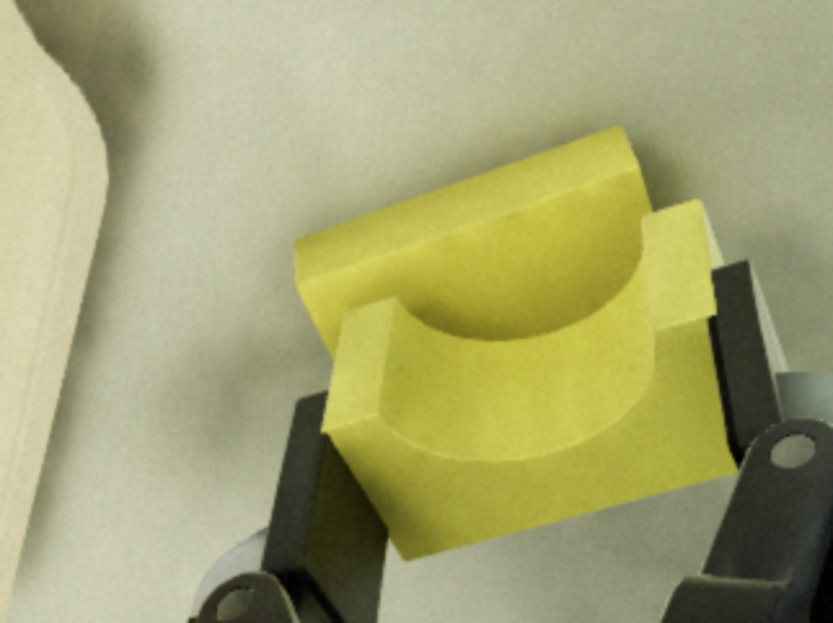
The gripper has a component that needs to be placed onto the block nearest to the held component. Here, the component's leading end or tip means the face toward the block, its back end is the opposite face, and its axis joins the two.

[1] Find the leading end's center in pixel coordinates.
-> (549,327)

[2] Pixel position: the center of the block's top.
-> (492,295)

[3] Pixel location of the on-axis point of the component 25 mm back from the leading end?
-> (548,428)

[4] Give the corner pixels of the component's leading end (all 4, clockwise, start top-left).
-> (342,312), (700,196), (752,341), (418,440)

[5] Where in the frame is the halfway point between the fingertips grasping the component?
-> (540,359)

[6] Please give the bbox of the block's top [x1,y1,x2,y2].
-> [291, 164, 680, 414]

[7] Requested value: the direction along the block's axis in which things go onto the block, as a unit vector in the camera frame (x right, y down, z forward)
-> [-0.16, -0.63, 0.76]

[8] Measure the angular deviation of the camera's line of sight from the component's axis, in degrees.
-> 36.3°

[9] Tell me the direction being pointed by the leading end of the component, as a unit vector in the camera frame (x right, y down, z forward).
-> [0.02, -0.64, 0.77]

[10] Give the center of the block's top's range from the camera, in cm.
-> 23.2 cm

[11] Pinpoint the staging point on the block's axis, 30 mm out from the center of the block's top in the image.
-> (519,407)

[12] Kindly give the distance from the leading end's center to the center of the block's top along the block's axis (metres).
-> 0.0134 m

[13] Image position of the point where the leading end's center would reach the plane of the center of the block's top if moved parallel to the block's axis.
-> (535,280)

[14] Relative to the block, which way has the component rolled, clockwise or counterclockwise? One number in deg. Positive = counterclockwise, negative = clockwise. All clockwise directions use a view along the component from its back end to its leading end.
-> 4.6

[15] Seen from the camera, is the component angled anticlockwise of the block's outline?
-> Yes

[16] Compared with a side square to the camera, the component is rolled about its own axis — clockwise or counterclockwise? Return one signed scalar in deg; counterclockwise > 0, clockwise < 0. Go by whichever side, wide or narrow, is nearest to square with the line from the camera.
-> 21.2

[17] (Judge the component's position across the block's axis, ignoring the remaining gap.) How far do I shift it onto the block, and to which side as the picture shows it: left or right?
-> 7.6 mm to the left

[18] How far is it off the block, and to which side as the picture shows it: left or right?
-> 7.6 mm to the right

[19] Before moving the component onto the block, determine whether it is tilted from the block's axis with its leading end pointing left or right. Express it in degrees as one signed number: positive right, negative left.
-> 9.7

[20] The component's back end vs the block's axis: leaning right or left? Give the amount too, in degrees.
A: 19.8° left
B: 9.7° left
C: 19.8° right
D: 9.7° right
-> B

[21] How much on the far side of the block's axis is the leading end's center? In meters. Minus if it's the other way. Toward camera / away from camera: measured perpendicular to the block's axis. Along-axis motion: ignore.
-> -0.0008

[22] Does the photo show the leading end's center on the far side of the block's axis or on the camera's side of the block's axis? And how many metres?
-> Camera's side, 0.0008 m

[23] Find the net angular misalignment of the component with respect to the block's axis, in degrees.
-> 9.9°
